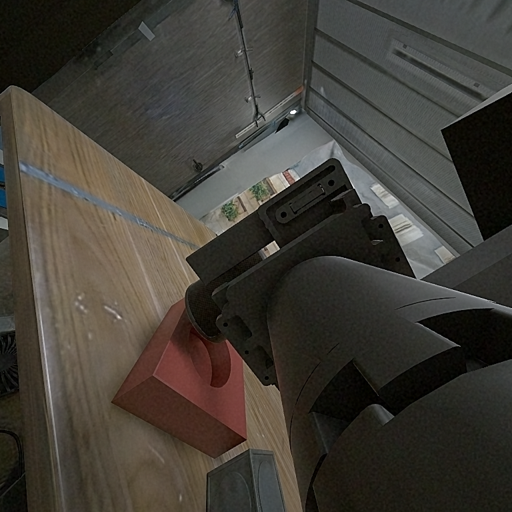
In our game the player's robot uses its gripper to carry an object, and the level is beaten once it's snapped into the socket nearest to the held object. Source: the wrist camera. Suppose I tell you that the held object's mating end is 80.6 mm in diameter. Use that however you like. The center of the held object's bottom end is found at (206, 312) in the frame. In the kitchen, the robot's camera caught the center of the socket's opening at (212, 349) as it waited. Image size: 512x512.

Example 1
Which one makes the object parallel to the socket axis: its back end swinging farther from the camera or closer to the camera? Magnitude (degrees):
1° closer

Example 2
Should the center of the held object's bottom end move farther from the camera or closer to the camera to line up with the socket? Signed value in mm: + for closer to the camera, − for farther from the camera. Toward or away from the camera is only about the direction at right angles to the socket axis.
-19.7

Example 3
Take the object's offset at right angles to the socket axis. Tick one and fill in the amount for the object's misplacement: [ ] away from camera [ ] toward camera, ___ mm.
Toward camera, 19.7 mm

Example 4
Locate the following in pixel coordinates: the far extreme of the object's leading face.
(219, 307)

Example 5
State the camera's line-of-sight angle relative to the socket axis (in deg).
58

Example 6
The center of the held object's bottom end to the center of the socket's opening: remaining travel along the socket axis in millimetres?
27.5 mm

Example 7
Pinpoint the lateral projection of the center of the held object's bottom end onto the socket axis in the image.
(228, 338)

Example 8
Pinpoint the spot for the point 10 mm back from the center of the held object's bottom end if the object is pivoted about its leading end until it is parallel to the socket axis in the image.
(213, 308)

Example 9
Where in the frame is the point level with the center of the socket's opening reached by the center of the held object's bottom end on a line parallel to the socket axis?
(189, 323)
